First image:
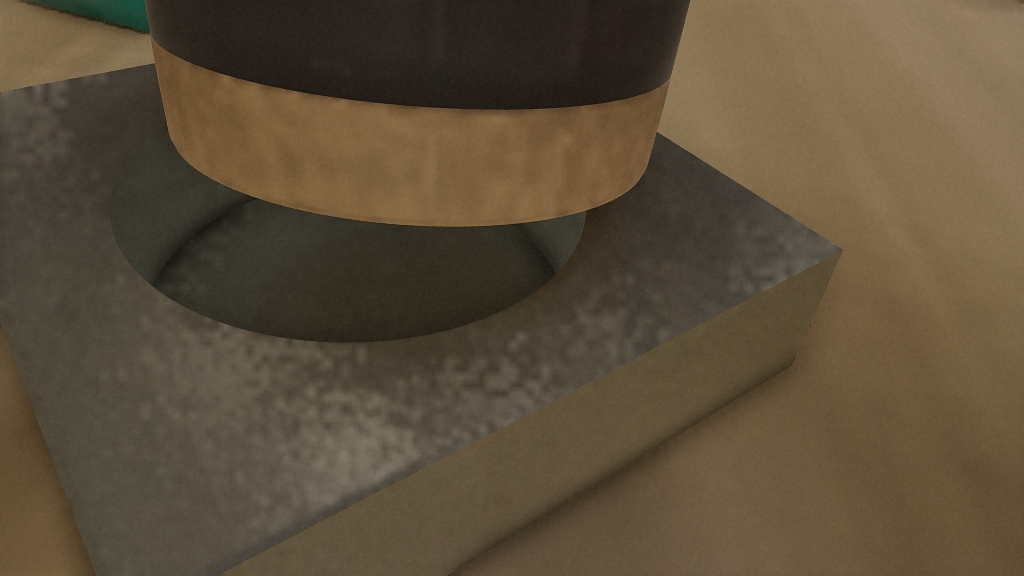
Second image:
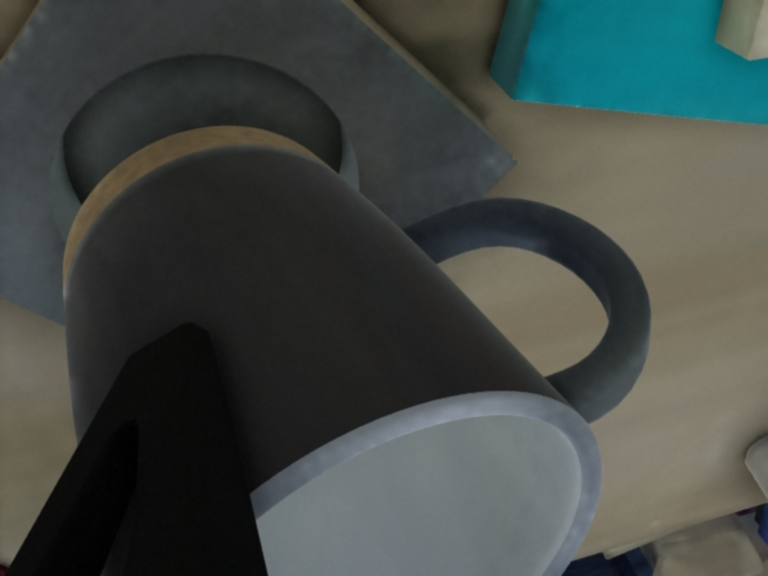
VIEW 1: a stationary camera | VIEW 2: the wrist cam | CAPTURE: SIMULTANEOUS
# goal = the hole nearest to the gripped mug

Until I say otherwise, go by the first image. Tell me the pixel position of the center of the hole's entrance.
(358,181)

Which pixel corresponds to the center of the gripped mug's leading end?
(416,133)

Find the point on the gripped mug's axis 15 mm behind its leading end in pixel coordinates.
(420,37)

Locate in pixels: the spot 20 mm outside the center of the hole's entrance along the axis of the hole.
(353,72)

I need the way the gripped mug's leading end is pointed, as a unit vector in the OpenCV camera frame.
[-0.09, 0.88, 0.47]

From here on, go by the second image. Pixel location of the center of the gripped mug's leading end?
(217,260)

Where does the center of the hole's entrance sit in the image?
(213,202)

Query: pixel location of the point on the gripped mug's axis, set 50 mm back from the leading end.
(276,382)

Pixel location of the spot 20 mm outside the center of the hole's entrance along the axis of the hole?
(216,244)

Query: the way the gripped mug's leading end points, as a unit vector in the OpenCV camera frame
[-0.42, -0.54, 0.73]

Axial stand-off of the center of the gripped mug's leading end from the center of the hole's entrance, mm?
11.6 mm

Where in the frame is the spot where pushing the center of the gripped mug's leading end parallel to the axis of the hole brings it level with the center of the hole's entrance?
(215,236)

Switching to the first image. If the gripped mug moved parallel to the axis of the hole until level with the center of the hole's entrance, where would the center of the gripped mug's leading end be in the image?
(416,194)

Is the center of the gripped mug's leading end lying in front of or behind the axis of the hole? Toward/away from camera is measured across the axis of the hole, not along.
In front

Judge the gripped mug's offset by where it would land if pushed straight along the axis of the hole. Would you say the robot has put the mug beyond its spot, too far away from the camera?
No

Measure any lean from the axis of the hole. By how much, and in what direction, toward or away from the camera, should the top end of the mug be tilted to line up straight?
12° toward the camera

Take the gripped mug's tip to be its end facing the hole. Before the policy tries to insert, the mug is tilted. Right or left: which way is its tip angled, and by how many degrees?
Left, 2 degrees

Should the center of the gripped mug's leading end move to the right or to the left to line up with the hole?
Left

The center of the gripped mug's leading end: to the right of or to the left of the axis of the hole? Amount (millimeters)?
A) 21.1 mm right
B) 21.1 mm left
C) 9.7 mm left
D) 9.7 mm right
D
